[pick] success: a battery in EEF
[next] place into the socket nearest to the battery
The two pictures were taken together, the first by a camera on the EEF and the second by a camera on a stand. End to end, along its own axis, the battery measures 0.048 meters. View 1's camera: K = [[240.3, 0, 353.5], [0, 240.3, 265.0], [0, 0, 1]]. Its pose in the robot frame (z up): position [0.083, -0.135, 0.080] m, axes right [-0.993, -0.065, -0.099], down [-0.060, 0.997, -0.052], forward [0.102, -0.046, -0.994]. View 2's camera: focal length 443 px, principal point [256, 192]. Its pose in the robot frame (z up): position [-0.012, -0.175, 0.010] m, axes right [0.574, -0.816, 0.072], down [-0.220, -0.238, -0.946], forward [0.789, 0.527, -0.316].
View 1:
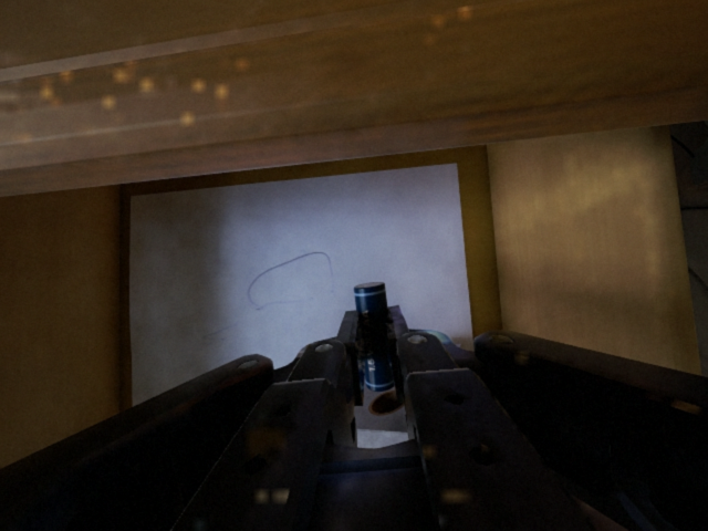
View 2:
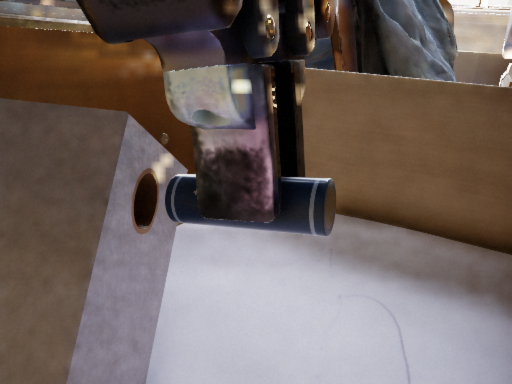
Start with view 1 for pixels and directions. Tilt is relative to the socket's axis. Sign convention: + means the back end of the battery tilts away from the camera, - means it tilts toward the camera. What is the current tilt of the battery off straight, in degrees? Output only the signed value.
-10
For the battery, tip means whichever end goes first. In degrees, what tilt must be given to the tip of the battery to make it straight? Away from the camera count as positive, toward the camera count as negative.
-10°
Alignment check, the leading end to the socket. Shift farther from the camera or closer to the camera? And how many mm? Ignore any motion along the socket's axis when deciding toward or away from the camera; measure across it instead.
2 mm farther
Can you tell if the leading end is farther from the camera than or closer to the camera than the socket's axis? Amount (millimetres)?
2 mm closer
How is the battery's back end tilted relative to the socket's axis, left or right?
Right
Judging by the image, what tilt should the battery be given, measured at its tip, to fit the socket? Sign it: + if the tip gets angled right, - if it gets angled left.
12°
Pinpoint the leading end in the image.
[380, 385]
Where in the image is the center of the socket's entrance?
[388, 401]
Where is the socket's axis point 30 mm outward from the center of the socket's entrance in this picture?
[366, 340]
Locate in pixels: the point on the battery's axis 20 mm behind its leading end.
[375, 343]
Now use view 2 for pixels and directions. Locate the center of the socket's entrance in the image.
[146, 201]
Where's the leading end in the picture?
[175, 198]
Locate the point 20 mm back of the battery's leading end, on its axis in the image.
[234, 202]
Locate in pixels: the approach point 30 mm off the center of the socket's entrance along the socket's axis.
[241, 215]
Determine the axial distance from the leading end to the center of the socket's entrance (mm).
9
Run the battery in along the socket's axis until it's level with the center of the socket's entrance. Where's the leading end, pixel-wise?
[146, 194]
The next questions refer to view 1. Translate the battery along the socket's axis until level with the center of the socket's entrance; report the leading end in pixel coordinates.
[387, 404]
